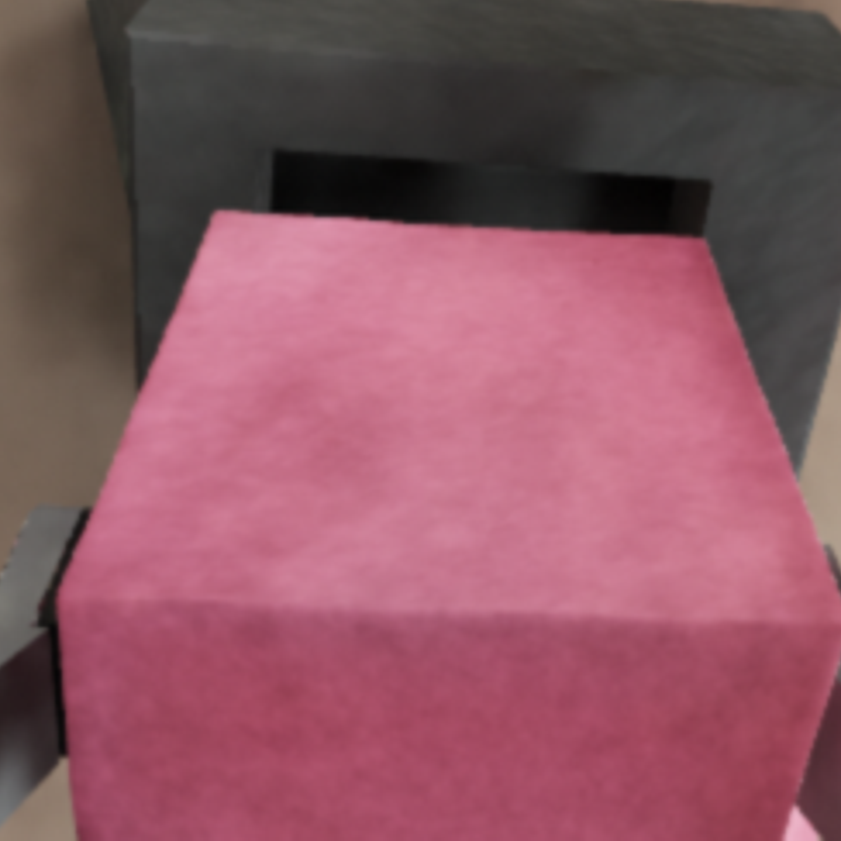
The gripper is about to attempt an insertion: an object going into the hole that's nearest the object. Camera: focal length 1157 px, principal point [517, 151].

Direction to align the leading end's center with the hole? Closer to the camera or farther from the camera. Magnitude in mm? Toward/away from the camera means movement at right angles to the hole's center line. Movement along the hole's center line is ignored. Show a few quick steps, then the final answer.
Leading end at [441, 420], hole at [463, 357]
Gap along the axis ≈ 19.2 mm
Pushed straight in, it lands at [442, 335]
Its miss has a component of 22.3 px closer to the camera
Scale that way ≈ 5.83 px/mm
Offset = 22.3 / 5.83 = 3.8 mm
Answer: 3.8 mm farther
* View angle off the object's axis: 39°
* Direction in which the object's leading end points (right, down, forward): [-0.06, -0.43, 0.90]
